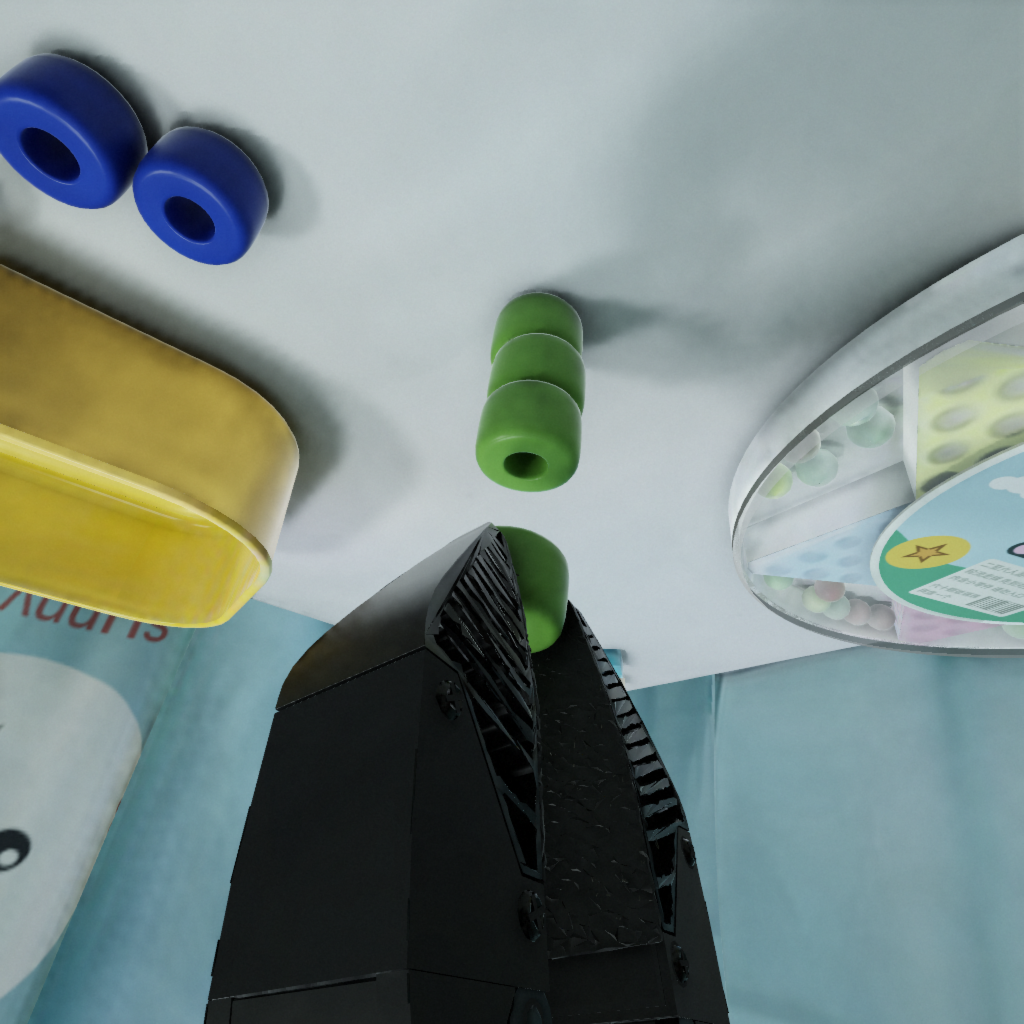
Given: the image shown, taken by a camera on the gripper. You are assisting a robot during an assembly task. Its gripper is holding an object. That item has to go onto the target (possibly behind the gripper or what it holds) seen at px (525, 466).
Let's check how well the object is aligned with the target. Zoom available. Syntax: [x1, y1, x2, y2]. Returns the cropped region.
[430, 370, 660, 600]
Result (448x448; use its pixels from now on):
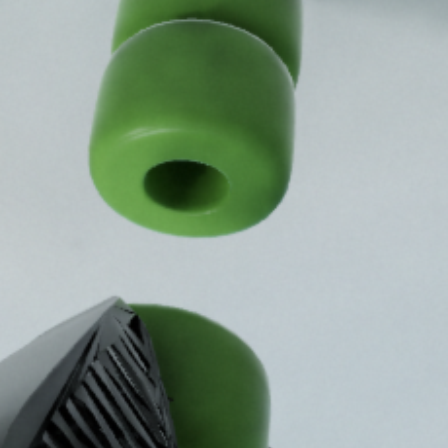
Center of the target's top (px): (186, 188)
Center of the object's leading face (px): (160, 365)
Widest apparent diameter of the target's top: 192 px
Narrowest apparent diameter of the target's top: 114 px
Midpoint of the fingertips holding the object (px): (167, 384)
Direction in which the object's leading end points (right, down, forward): [0.15, -0.76, 0.63]
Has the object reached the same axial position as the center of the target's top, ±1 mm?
No
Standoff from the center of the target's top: 26.5 mm
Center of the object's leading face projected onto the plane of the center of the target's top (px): (181, 189)
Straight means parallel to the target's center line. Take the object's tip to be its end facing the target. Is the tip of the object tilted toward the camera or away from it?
away
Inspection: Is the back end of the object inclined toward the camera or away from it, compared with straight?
The back end is inclined 8° toward the camera.
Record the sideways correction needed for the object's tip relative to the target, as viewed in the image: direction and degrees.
Left, 3°
